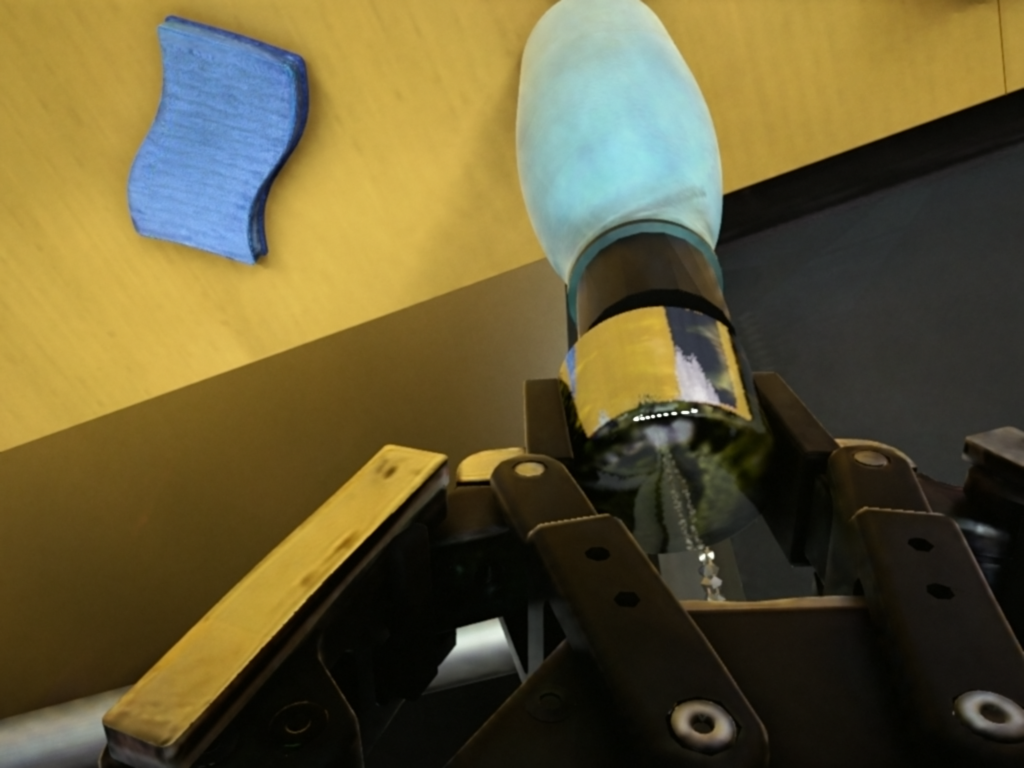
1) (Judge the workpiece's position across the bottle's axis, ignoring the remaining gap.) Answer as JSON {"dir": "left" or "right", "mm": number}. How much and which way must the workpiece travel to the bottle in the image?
{"dir": "right", "mm": 2.4}

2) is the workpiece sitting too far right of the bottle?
no

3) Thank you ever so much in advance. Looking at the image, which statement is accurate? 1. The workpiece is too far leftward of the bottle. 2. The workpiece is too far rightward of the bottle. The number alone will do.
1

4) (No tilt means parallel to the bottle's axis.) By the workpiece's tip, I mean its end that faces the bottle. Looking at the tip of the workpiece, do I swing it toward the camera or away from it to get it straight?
Away
